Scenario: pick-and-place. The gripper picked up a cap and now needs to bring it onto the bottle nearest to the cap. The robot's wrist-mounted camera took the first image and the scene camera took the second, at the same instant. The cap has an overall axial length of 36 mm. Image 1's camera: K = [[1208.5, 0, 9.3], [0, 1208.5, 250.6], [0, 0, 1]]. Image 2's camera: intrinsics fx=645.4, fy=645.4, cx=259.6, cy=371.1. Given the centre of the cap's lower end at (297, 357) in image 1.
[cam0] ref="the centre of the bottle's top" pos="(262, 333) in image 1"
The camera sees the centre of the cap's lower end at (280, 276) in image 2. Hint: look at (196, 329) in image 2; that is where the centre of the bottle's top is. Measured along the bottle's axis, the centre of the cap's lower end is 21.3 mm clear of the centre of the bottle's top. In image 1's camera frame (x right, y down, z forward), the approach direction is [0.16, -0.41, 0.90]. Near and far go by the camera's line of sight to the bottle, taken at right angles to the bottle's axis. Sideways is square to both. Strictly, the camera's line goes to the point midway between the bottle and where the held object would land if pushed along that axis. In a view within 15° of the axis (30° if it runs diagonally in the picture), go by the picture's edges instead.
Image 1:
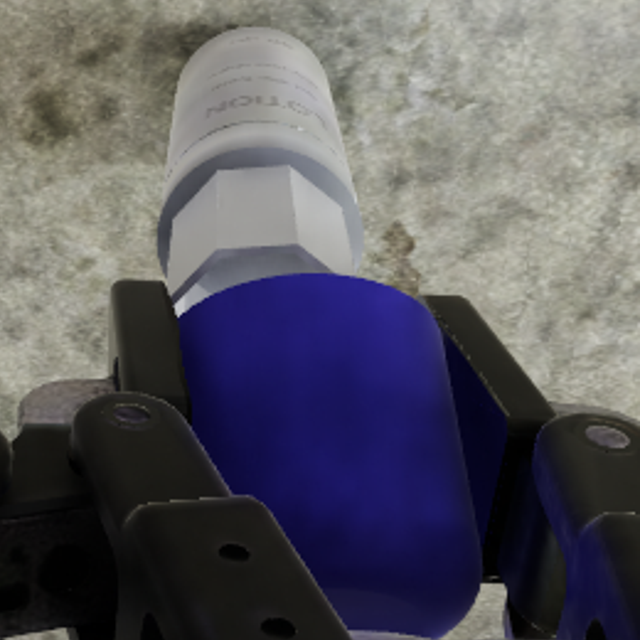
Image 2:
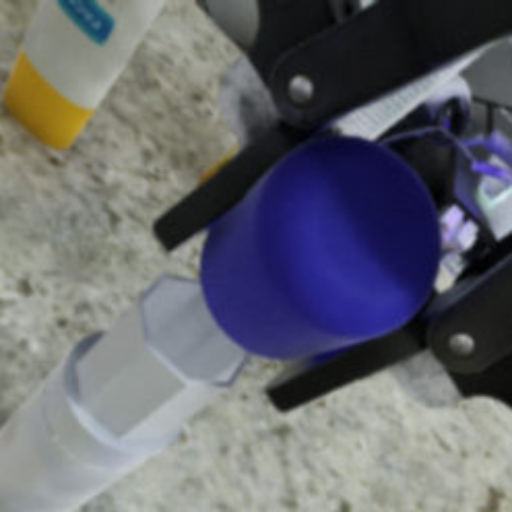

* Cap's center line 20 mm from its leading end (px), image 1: (312, 496)
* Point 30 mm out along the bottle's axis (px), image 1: (268, 444)
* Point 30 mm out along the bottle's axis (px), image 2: (279, 256)
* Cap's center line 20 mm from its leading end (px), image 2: (324, 252)
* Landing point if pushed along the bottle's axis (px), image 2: (223, 324)
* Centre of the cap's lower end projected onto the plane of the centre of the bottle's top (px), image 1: (289, 286)

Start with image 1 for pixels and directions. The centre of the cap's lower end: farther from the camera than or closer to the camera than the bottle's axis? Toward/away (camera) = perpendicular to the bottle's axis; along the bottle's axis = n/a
Closer

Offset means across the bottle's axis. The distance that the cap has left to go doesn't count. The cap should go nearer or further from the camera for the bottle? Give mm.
Further, 7 mm.

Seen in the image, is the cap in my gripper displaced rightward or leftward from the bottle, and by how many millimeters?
Rightward, 4 mm

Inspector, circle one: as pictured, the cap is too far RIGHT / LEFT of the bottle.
Right

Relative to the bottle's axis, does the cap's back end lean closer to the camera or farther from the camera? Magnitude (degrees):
27.3° farther

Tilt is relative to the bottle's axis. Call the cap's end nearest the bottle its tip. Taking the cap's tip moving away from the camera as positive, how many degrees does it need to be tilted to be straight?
27.3°

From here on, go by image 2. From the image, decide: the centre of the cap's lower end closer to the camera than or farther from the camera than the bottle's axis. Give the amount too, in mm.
8 mm farther
